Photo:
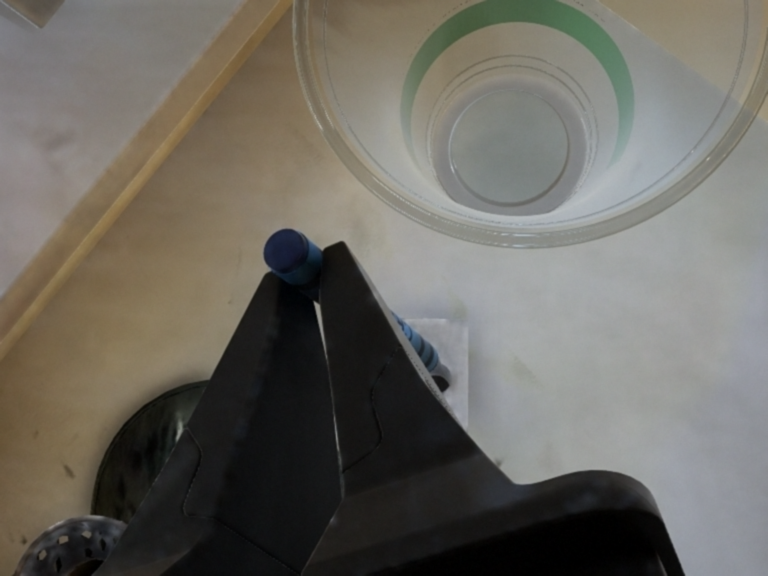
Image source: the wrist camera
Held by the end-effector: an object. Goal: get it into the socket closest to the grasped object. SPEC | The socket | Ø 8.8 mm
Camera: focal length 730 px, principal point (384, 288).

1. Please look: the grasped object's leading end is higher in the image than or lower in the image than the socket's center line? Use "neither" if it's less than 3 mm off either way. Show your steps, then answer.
Leading end at (437, 369), socket at (435, 377)
Gap along the axis ≈ 9.6 mm
Pushed straight in, it lands at (436, 378)
Its miss has a component of 0.7 px toward the bottom of the picture
Scale that way ≈ 3.53 px/mm
Offset = 0.7 / 3.53 = 0.2 mm
=> neither

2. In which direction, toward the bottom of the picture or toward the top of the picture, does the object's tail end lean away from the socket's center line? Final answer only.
Down

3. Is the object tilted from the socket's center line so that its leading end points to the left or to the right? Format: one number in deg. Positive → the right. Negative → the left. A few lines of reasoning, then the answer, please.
Leading end at (437, 369)
50 mm back along its center line: (365, 313)
If it were straight, that would be at (439, 301)
The difference has a component of 74.7 px to the left
At about 4.95 px/mm, that's 74.7 / 4.95 = 15.1 mm
Its tail end leans asin(15.1 / 50) = 18° that way, so its leading end points to the right
=> 18
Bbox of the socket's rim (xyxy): [419, 362, 451, 393]
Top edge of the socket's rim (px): (435, 362)
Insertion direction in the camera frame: [0.06, 0.37, 0.93]
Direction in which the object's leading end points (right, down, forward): [0.36, 0.32, 0.88]
